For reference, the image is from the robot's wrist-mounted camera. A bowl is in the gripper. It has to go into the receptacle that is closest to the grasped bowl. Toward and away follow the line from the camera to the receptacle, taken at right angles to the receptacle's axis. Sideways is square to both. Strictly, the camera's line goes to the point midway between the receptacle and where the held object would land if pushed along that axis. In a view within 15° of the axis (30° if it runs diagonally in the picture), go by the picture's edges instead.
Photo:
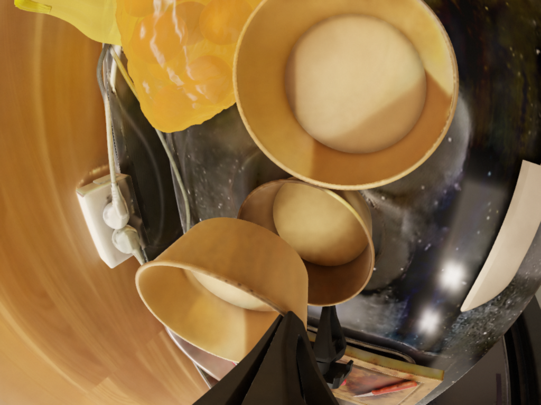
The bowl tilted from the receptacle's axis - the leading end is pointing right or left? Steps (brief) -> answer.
Leading end at (242, 271)
50 mm back along its center line: (220, 316)
If it were straight, that would be at (206, 307)
The difference has a component of 16.9 px right
At about 1.28 px/mm, that's 16.9 / 1.28 = 13.2 mm
Its rear end leans asin(13.2 / 50) = 15° that way, so its leading end points left
Answer: left
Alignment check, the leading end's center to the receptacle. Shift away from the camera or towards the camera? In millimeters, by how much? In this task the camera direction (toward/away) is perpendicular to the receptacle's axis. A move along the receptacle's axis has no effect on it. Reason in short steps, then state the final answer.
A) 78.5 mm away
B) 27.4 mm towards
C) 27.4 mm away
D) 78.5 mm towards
Leading end at (242, 271), receptacle at (297, 252)
Gap along the axis ≈ 37.4 mm
Pushed straight in, it lands at (263, 249)
Its miss has a component of 20.0 px away from the camera
Scale that way ≈ 0.73 px/mm
Offset = 20.0 / 0.73 = 27.4 mm
Answer: B
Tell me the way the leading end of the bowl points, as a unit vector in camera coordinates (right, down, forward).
[0.26, -0.51, 0.82]
